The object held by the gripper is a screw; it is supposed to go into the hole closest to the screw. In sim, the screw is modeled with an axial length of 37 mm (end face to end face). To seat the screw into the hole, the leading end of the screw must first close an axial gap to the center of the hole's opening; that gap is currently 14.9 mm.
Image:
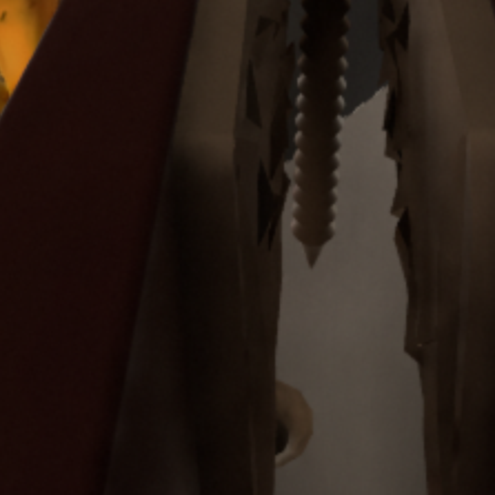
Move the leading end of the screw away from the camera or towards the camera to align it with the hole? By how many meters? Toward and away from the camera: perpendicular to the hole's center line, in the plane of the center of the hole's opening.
0.0043 m towards

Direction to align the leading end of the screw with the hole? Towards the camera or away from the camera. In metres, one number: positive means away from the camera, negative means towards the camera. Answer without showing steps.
-0.0043

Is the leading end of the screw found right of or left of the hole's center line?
right

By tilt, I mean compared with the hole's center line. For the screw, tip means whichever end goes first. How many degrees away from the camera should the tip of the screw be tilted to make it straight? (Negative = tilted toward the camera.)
5.0°

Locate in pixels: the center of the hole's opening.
(268, 422)

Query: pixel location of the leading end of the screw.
(310, 270)

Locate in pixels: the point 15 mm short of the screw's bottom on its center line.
(319, 129)

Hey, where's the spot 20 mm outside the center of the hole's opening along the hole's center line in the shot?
(273, 274)

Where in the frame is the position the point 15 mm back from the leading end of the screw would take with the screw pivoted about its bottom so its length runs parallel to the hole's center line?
(319, 141)

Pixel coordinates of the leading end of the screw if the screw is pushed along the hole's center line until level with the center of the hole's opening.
(304, 376)

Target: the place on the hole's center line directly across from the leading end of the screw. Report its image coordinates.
(272, 316)
